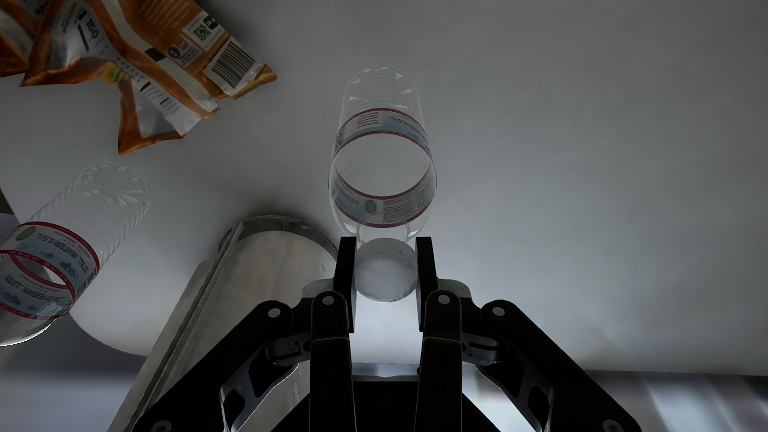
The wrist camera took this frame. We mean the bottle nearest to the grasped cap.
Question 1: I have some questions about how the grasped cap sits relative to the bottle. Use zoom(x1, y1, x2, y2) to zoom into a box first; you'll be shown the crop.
zoom(320, 180, 440, 300)
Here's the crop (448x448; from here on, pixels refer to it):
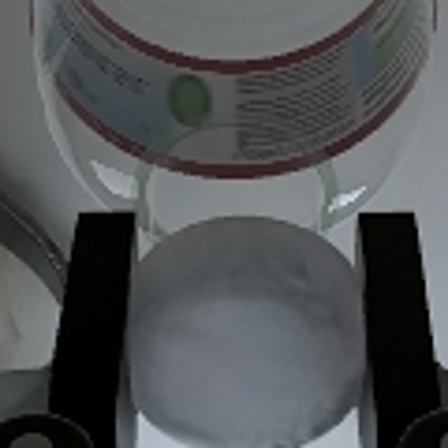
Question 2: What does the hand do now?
Shift the grasped cap 1 mm to the left and 7 mm further from the camera. Then push it straight on.
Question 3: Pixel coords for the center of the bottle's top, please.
(234, 246)
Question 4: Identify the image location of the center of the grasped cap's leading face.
(245, 309)
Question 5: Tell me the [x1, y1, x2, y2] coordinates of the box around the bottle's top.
[148, 176, 321, 312]
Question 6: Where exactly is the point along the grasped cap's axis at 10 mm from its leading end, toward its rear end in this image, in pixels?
(244, 367)
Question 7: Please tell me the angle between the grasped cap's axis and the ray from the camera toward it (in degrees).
41
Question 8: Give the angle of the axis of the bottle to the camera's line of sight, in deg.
39
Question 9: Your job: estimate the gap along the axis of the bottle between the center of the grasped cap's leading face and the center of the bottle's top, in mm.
20
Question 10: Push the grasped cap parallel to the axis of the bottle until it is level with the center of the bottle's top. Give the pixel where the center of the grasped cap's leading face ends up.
(246, 204)
